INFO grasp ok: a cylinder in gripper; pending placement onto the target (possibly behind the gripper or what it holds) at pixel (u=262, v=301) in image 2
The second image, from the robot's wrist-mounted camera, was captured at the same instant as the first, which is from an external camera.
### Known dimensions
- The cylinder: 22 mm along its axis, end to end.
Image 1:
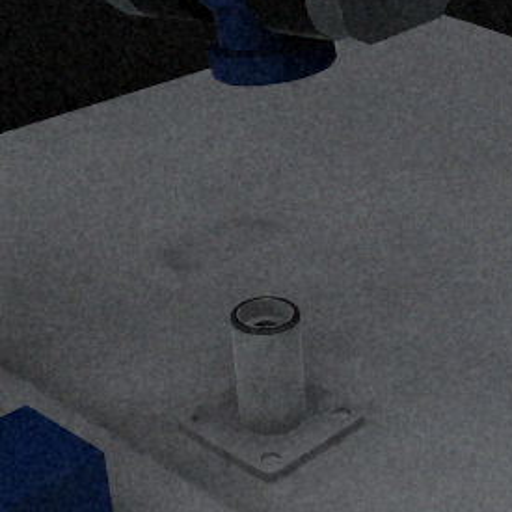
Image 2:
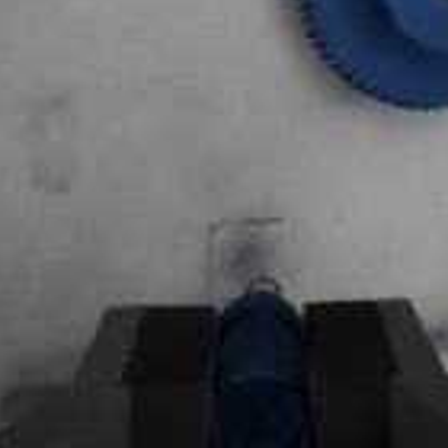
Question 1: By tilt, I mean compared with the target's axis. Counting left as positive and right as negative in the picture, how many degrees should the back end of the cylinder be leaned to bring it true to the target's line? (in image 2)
-10.4°

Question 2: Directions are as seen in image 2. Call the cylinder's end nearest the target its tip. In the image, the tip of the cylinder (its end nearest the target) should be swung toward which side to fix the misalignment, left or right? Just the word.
left

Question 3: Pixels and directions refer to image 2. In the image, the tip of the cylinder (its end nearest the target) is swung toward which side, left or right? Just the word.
right

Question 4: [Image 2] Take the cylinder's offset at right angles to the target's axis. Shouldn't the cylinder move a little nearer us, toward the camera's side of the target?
No

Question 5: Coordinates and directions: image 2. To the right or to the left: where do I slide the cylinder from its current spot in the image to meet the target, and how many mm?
To the right, 3 mm

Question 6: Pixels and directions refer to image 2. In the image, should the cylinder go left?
No

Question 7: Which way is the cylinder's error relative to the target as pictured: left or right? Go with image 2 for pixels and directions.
Left
